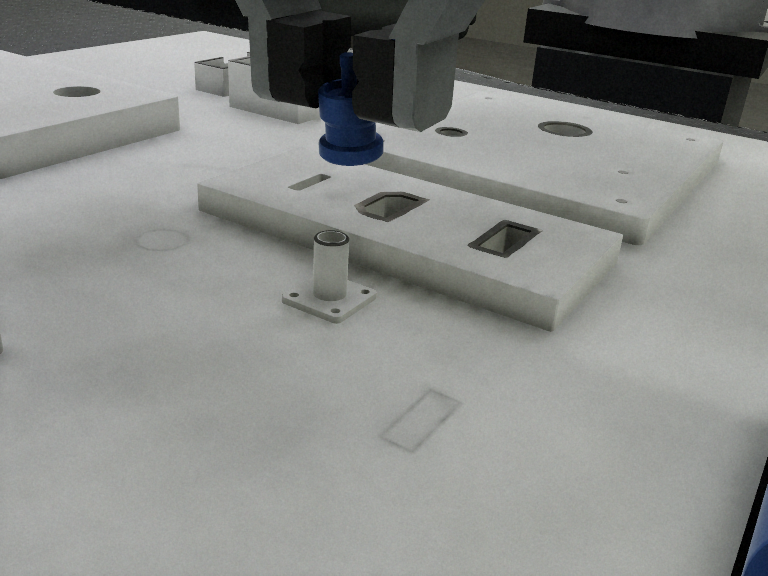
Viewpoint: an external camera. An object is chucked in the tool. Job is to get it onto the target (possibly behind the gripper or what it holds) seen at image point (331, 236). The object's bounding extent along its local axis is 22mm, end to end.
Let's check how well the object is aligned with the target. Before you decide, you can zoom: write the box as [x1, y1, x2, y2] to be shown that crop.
[170, 40, 440, 310]
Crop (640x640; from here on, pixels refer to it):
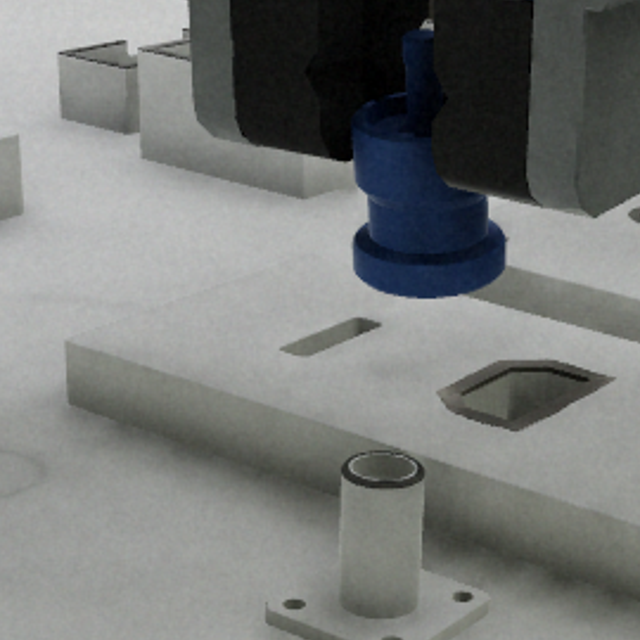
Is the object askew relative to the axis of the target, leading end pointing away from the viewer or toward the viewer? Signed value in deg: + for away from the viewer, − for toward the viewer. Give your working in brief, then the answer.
If it were straight, the object would be seen about 72° from end-on
It's seen about 67° from end-on
Its top leans 72 - 67 = 5° toward the viewer, so its leading end points away from the viewer
So: 5
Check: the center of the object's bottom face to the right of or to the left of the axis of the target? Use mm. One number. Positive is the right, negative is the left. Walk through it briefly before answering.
Leading end at [429, 268], target at [383, 466]
Gap along the axis ≈ 20.2 mm
Pushed straight on, it lands at [421, 463]
Its miss has a component of 38.2 px to the right
Scale that way ≈ 10.03 px/mm
Offset = 38.2 / 10.03 = 3.8 mm
So: 3.8
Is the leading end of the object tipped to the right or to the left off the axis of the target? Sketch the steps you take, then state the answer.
Leading end at [429, 268]
20 mm back along its center line: [423, 59]
If it were straight, that would be at [439, 53]
The difference has a component of 15.6 px to the left
At about 11.19 px/mm, that's 15.6 / 11.19 = 1.4 mm
Its top leans asin(1.4 / 20) = 4° that way, so its leading end points to the right
So: Right
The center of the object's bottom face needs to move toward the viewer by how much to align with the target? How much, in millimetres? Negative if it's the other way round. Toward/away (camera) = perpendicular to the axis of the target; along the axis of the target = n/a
1.2
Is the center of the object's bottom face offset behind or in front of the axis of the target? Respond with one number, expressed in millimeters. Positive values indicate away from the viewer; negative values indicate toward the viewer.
1.2
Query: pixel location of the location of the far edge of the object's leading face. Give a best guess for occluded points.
[429, 238]
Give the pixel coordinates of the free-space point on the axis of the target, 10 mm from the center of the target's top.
[386, 372]
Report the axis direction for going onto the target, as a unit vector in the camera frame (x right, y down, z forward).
[-0.06, 0.88, 0.46]
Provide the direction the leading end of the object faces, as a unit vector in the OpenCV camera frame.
[0.01, 0.83, 0.55]
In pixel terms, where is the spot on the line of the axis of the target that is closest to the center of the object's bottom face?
[389, 270]
